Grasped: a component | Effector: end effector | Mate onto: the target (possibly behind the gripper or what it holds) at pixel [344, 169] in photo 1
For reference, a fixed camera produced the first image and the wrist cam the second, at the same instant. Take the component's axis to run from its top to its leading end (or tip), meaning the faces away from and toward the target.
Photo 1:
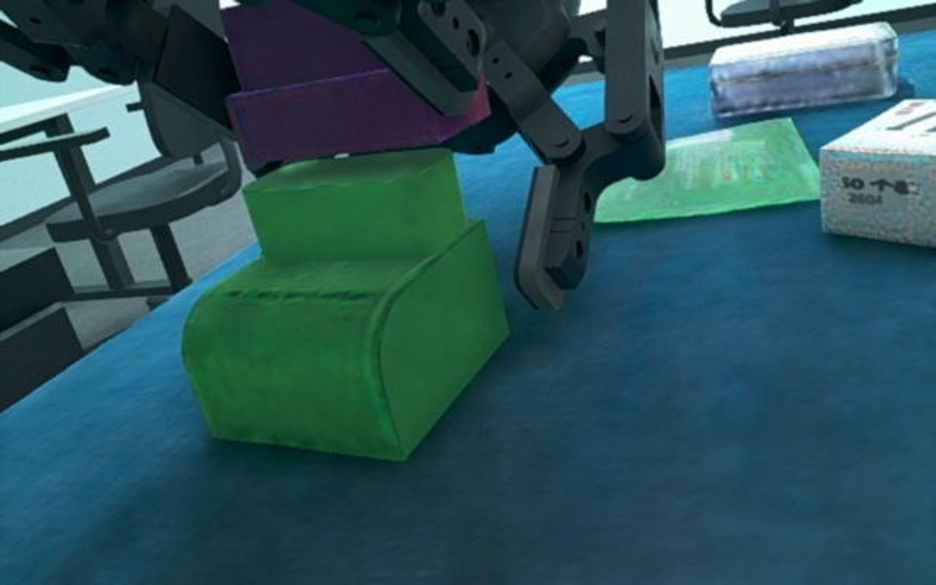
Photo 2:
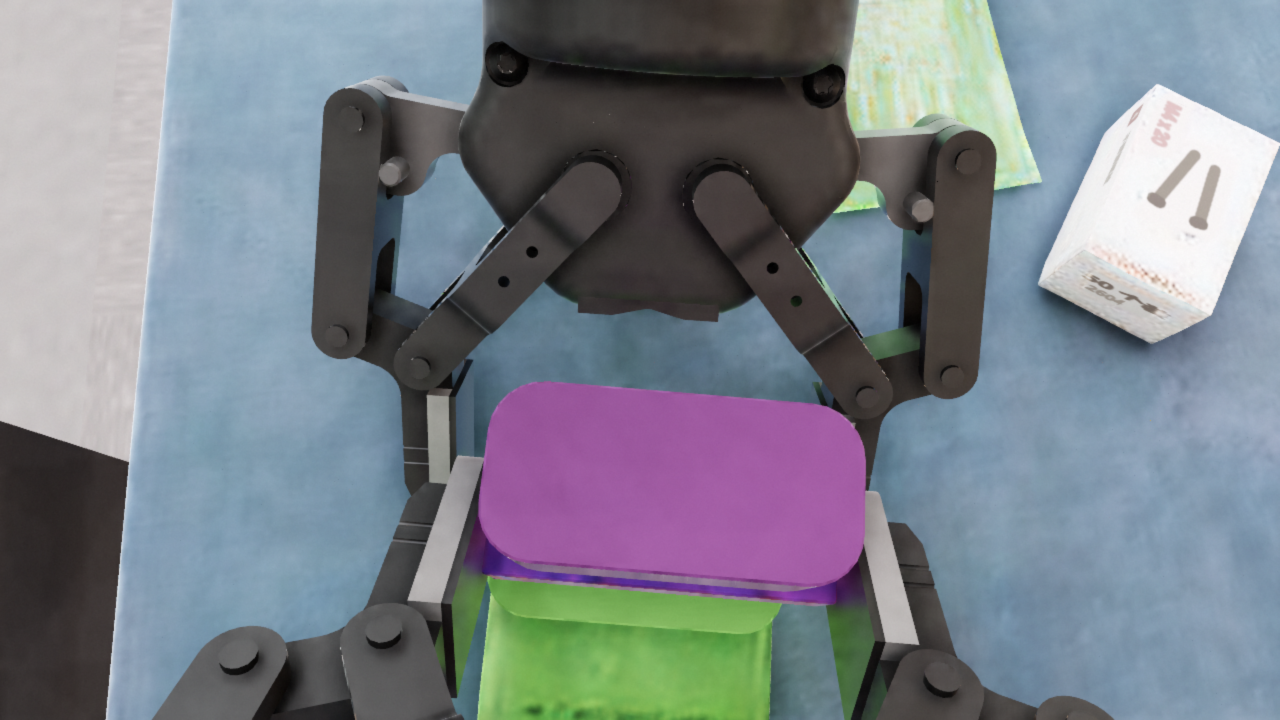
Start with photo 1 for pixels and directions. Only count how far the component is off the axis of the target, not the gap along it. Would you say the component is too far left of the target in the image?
No
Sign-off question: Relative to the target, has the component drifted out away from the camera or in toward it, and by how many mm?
Out away from the camera, 4 mm
